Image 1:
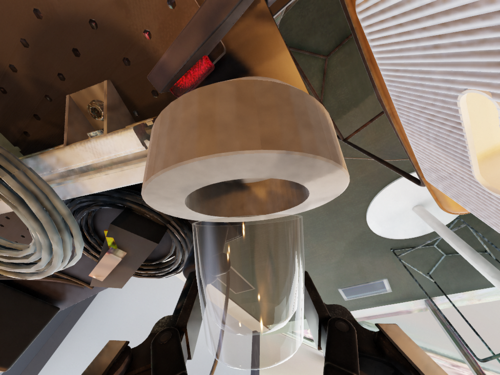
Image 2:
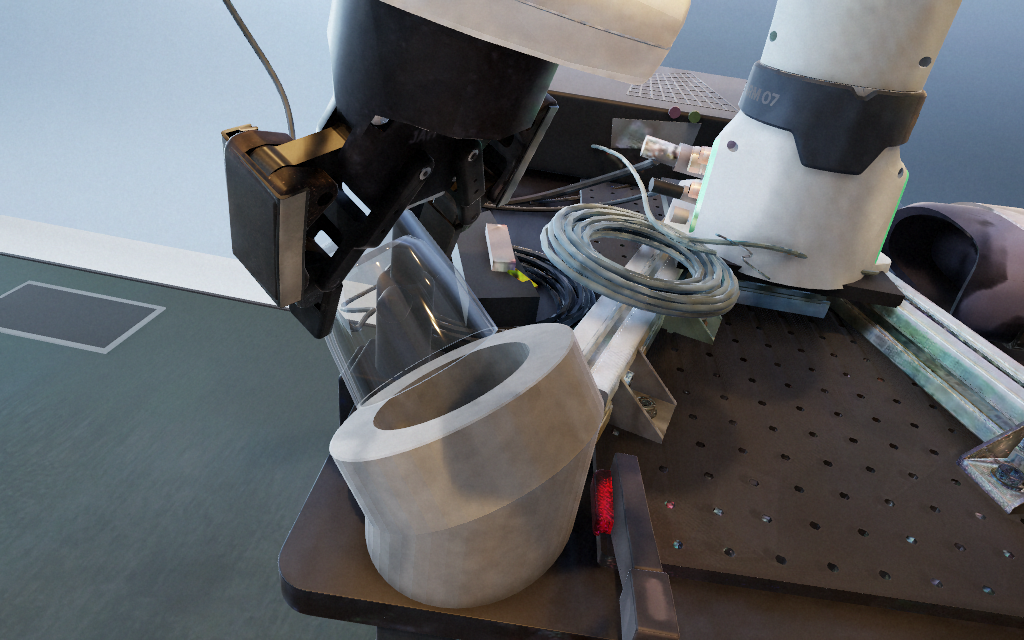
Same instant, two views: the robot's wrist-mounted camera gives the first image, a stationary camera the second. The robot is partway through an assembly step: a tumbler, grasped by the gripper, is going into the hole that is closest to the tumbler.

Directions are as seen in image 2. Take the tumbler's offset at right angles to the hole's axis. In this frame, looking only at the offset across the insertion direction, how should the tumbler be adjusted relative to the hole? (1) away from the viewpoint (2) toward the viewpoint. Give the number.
2

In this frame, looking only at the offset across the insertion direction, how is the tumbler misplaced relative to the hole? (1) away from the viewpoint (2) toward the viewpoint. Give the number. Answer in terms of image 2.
1

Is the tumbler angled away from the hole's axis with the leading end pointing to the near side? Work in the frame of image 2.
Yes

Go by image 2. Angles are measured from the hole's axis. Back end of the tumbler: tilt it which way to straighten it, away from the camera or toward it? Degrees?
Toward the camera, 6°

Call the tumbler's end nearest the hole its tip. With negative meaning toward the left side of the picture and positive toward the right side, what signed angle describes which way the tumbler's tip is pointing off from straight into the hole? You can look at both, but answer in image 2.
+3°

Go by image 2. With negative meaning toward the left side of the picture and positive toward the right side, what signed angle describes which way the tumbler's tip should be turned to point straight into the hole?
-3°
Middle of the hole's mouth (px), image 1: (247, 203)
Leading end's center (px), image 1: (247, 221)
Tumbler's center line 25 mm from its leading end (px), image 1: (250, 258)
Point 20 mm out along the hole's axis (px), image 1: (250, 233)
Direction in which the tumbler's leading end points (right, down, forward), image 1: [-0.07, -0.96, 0.26]
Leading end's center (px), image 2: (428, 366)
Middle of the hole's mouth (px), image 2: (451, 382)
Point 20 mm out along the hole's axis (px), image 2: (433, 345)
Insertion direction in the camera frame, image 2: [0.40, 0.89, 0.22]
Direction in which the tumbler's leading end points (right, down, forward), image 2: [0.48, 0.87, 0.12]
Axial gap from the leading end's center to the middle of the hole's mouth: 9 mm
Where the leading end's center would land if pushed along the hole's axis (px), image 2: (436, 383)
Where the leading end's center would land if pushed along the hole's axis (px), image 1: (246, 208)

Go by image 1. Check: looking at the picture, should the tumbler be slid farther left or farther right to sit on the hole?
Farther right

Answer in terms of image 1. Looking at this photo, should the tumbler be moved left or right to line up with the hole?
It should be moved right.
